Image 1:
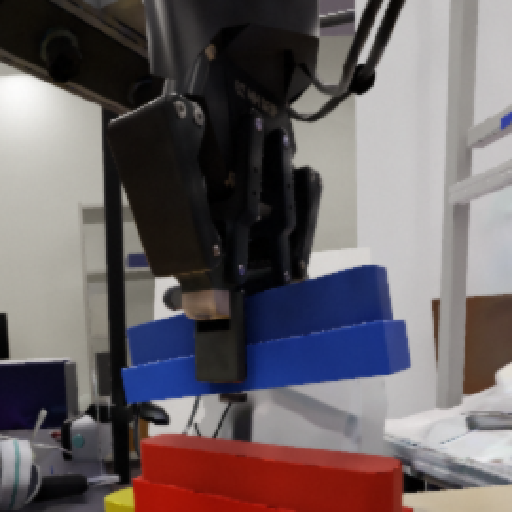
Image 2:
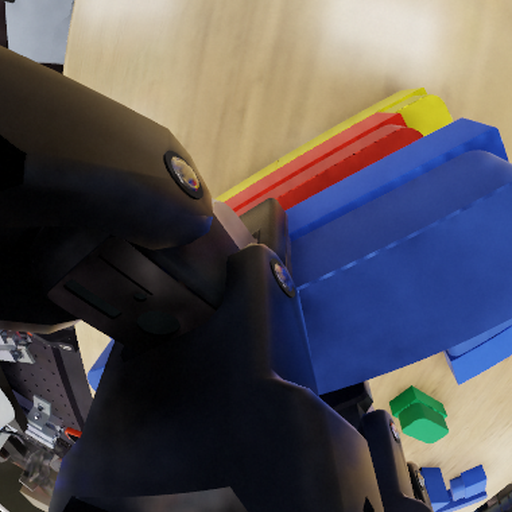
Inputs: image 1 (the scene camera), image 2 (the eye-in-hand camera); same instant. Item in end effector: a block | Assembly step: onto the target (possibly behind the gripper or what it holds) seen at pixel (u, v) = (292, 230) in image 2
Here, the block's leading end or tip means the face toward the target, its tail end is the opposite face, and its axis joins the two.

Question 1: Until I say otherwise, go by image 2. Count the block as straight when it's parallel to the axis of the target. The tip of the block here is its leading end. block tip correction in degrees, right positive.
-5
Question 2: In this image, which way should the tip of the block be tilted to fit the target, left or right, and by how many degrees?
Left, 5 degrees
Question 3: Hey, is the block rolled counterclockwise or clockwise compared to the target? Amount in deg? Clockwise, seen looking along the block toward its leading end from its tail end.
0 deg
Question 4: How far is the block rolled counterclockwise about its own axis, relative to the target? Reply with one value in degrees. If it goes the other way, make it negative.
0
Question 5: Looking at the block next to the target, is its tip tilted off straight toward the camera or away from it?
Its tip is tilted off toward the camera.
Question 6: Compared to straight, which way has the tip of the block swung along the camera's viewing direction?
Toward the camera
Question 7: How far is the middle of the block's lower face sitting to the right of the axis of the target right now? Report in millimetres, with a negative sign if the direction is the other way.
-1
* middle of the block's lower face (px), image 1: [246, 388]
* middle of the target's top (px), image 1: [250, 448]
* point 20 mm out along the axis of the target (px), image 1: [248, 406]
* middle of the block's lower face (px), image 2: [290, 264]
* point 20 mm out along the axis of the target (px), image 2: [292, 252]
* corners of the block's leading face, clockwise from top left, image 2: [127, 299], [463, 116], [497, 214], [178, 354]
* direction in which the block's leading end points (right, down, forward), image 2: [0.15, -0.45, 0.88]
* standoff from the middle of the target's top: 28 mm
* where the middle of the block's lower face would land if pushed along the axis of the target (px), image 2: [290, 231]
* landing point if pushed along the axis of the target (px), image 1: [248, 448]
